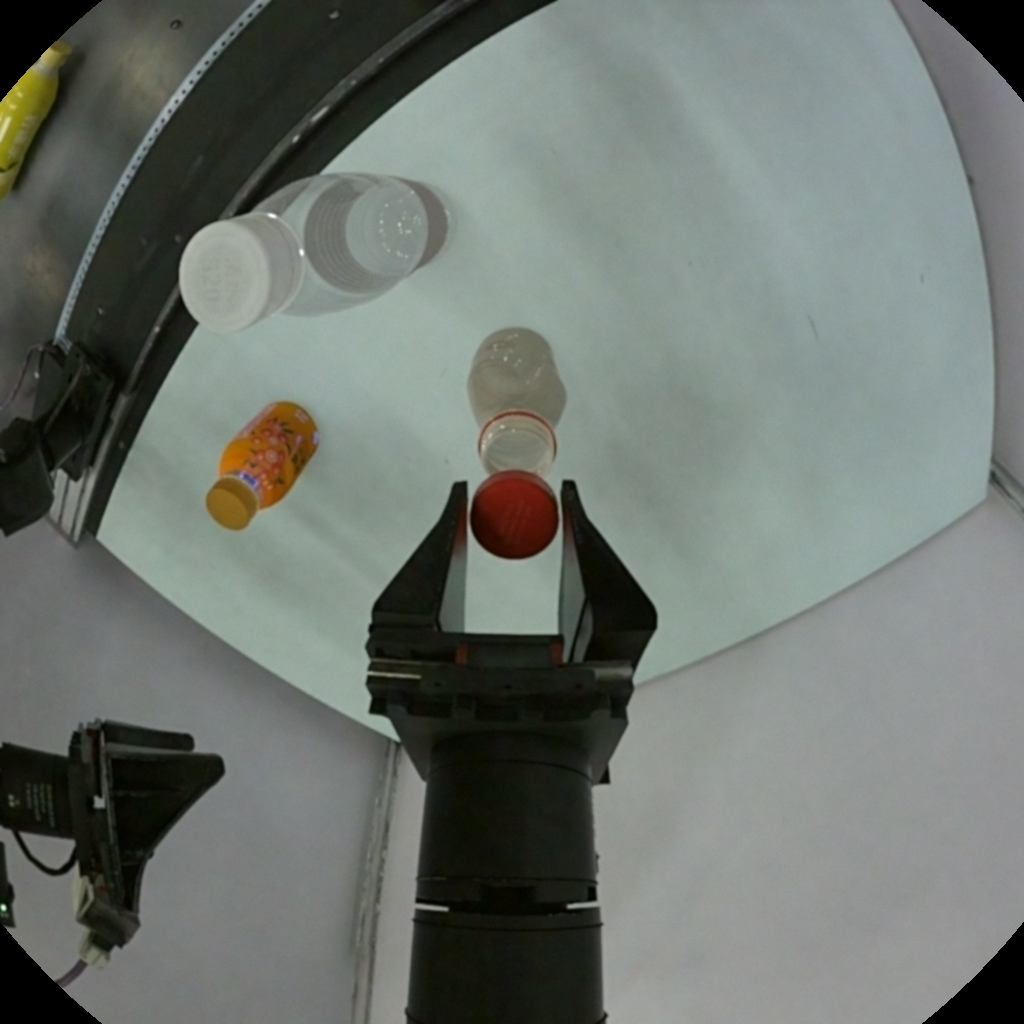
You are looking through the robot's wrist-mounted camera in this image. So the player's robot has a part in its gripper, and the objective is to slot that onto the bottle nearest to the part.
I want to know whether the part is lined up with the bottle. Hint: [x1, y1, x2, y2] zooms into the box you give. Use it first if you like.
[410, 410, 610, 610]
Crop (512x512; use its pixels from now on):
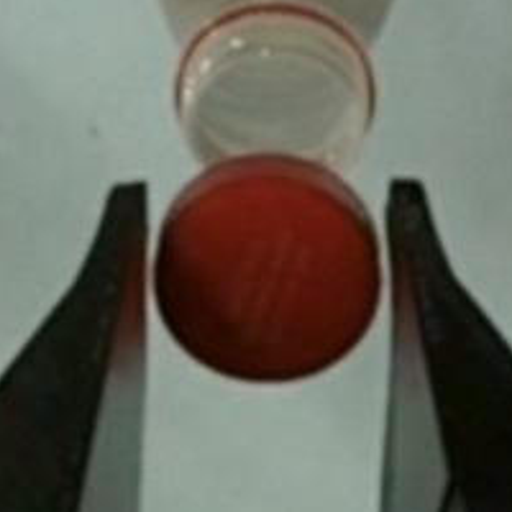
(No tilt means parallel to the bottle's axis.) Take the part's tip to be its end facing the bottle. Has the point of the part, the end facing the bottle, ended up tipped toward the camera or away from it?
Away from it
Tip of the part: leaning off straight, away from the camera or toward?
Away
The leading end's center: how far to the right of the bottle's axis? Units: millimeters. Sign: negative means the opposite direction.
-0.7
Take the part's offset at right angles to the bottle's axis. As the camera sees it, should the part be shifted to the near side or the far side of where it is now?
the near side
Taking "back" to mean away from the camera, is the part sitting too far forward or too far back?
too far back
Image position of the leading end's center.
(267, 258)
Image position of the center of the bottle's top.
(274, 129)
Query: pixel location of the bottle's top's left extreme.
(183, 128)
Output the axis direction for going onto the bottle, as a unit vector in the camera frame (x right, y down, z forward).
[0.02, -0.63, 0.78]
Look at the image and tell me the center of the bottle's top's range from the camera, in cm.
22.0 cm
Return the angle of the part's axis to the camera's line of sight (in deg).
25.4°
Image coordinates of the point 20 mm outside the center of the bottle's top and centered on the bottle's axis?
(273, 190)
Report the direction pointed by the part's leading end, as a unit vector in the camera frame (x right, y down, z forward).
[0.03, -0.43, 0.90]
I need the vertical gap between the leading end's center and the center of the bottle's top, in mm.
26.4 mm
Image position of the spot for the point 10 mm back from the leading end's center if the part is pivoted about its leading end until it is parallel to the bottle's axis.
(267, 295)
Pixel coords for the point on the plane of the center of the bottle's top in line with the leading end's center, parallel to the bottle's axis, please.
(270, 173)
